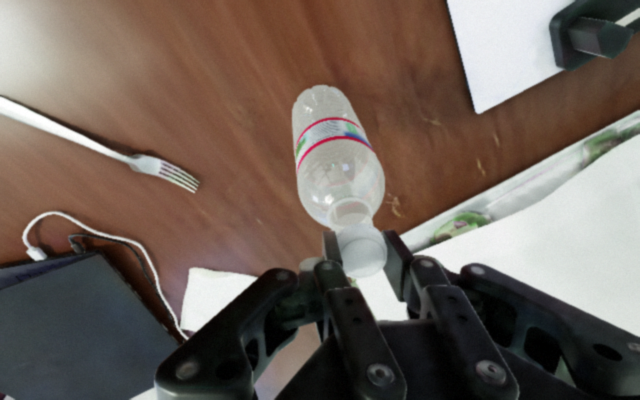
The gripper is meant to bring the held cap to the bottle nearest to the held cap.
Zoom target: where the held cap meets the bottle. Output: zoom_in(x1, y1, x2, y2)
zoom_in(300, 180, 400, 280)
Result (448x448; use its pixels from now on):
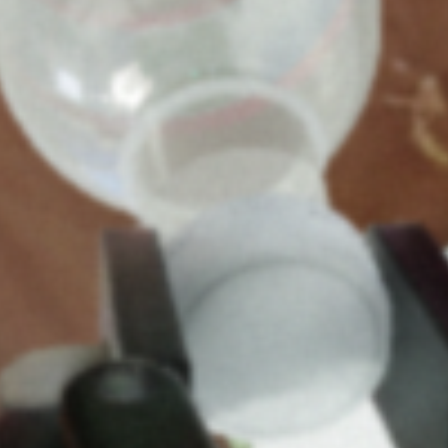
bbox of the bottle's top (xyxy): [146, 145, 328, 284]
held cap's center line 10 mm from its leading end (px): (275, 341)
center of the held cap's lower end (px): (261, 296)
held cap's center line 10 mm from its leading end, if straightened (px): (278, 357)
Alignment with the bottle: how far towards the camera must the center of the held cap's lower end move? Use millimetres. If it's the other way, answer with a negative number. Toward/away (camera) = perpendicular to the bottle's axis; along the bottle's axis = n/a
-2.0
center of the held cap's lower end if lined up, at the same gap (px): (263, 307)
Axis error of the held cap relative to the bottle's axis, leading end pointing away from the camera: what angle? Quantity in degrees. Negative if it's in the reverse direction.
14
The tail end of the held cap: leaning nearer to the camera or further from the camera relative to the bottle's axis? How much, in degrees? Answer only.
14° nearer
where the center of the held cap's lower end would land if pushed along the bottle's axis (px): (236, 206)
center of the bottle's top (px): (238, 217)
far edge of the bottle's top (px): (255, 280)
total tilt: 14°
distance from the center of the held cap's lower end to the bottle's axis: 2.0 mm
